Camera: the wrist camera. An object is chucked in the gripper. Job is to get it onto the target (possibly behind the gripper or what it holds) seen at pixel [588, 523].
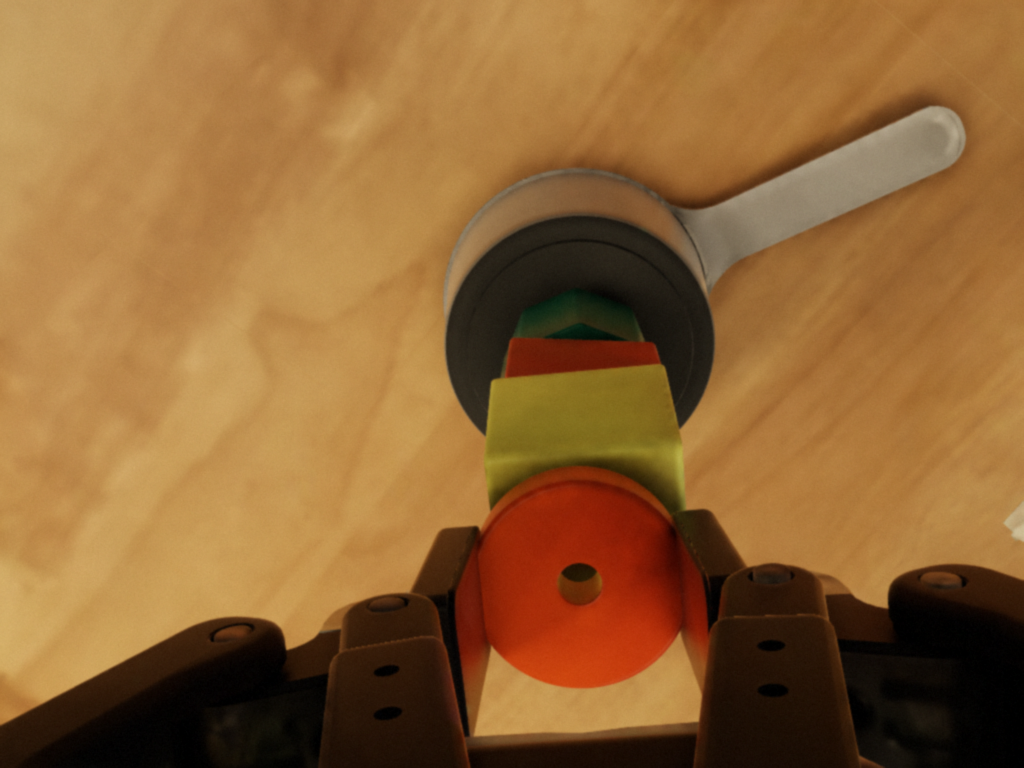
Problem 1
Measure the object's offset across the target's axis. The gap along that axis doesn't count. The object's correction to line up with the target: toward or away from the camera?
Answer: Toward
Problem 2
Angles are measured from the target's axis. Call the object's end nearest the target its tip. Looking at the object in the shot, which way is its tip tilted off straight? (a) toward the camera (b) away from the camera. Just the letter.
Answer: b
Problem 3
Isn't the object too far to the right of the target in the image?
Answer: No
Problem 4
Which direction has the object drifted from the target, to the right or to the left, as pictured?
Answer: It has drifted to the left.
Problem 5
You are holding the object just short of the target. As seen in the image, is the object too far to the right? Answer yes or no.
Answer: No
